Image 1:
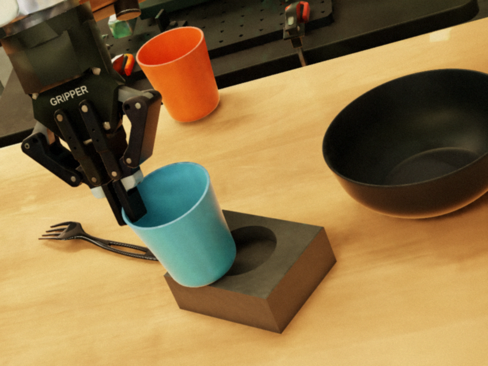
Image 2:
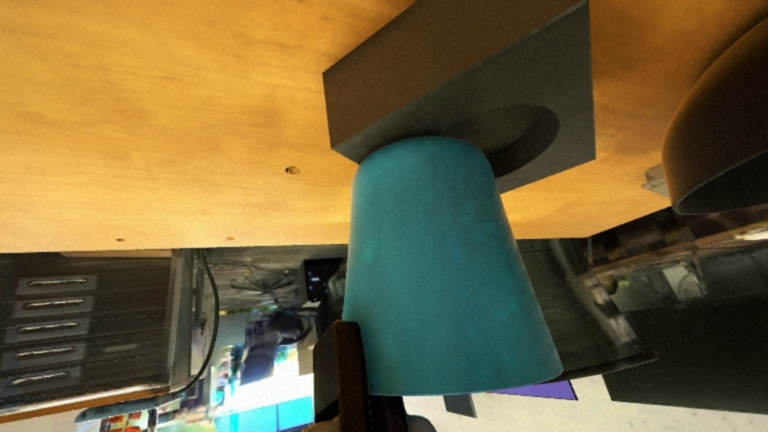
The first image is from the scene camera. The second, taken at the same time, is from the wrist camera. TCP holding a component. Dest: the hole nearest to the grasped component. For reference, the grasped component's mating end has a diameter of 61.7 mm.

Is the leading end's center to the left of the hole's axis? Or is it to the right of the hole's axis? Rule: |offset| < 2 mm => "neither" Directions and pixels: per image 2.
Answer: Left
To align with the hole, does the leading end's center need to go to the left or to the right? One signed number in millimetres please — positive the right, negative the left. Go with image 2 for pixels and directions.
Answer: 29.8
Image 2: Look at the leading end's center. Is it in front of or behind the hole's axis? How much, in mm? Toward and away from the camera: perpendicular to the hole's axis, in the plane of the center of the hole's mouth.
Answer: In front, 11.0 mm
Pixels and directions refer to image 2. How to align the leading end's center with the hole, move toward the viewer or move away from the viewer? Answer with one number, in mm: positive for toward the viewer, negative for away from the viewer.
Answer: -11.0
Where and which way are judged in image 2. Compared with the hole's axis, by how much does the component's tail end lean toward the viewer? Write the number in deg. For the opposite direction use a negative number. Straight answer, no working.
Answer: -1.1
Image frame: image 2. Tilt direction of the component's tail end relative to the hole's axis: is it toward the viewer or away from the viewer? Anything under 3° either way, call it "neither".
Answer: neither
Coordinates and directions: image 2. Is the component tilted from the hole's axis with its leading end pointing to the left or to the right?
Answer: Right
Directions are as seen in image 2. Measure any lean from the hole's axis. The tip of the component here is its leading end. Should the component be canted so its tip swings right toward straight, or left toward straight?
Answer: Left
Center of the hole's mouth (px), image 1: (240, 250)
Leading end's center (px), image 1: (206, 264)
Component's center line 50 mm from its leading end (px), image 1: (182, 223)
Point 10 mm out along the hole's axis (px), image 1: (237, 241)
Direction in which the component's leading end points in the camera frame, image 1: [0.38, 0.72, 0.59]
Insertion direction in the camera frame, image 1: [0.32, 0.78, 0.54]
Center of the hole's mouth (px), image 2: (484, 153)
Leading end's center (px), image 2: (418, 167)
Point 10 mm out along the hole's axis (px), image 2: (490, 172)
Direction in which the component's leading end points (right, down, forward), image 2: [-0.08, -0.94, 0.33]
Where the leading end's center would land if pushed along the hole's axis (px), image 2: (417, 162)
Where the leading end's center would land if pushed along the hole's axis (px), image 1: (207, 266)
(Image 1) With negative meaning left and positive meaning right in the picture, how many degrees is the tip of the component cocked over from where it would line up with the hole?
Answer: 4.4°
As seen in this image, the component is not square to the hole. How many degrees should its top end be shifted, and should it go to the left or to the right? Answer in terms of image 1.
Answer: 4.4 degrees, to the right
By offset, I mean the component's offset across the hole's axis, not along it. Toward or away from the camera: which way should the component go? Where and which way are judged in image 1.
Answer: Away from the camera
